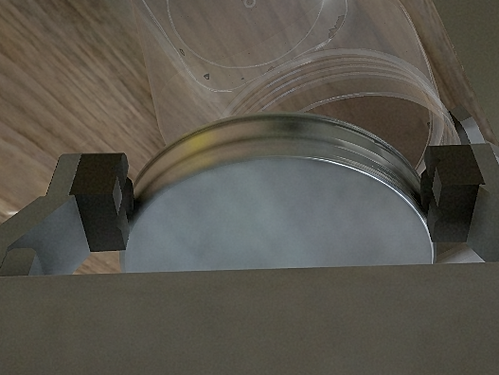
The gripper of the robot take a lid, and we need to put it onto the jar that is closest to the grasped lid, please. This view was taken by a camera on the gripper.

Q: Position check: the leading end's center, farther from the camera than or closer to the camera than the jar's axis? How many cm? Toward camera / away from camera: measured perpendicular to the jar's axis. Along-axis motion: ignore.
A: closer, 0.97 cm
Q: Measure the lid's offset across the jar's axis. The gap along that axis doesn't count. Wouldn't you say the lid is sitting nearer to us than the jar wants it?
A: Yes
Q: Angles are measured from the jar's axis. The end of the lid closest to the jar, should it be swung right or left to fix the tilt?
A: It should be swung left.
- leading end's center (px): (278, 231)
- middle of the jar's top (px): (343, 198)
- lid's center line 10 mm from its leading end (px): (278, 258)
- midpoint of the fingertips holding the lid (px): (276, 166)
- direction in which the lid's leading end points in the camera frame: [-0.02, -0.69, 0.72]
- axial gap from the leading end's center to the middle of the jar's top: 1.06 cm
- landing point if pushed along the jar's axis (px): (268, 205)
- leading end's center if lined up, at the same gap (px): (355, 223)
